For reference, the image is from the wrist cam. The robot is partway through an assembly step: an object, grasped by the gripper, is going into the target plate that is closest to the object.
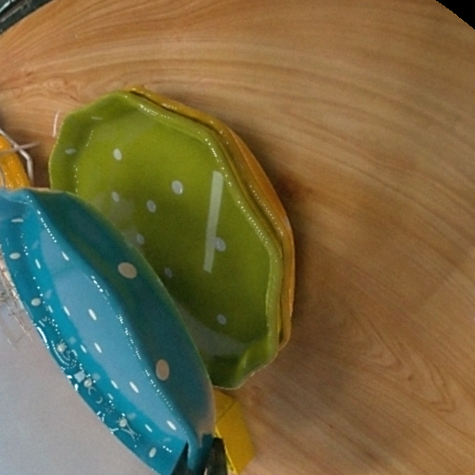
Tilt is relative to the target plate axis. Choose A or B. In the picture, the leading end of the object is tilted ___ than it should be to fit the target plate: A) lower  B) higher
A

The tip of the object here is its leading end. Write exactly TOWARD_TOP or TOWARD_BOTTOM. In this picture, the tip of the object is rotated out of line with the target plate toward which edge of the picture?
TOWARD_BOTTOM

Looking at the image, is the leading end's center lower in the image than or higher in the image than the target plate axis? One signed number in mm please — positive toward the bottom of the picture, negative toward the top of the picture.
25

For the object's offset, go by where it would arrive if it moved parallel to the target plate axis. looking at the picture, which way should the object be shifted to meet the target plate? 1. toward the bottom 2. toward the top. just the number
2

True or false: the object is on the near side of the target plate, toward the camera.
False
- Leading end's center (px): (106, 331)
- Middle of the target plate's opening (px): (132, 263)
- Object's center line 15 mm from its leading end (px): (86, 345)
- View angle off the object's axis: 73°
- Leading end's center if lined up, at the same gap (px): (87, 292)
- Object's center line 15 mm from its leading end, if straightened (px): (87, 346)
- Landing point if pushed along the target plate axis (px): (147, 301)
